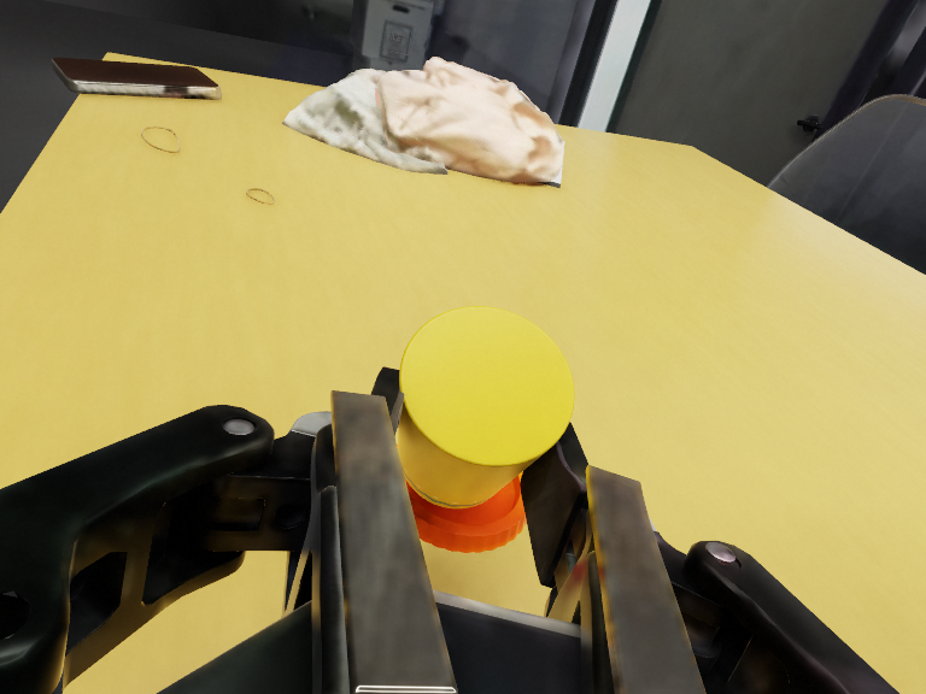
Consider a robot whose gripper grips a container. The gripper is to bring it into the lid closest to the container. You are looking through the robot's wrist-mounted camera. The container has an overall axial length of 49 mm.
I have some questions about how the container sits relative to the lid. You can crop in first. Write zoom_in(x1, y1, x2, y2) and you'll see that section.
zoom_in(310, 150, 750, 590)
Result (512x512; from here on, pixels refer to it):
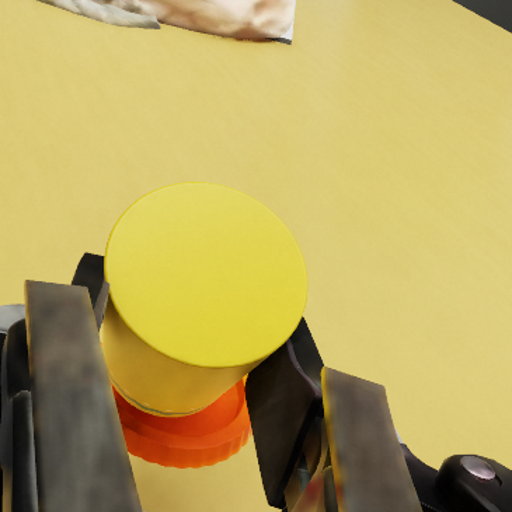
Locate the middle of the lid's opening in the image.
(177, 377)
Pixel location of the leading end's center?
(168, 352)
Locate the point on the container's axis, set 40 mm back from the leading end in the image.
(199, 286)
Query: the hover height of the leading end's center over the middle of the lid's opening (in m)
0.0139 m
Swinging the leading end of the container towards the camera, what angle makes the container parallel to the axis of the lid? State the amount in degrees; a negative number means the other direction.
24.8
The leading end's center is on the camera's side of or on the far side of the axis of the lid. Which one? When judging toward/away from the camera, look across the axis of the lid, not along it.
Camera's side
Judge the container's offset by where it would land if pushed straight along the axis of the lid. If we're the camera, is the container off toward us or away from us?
toward us
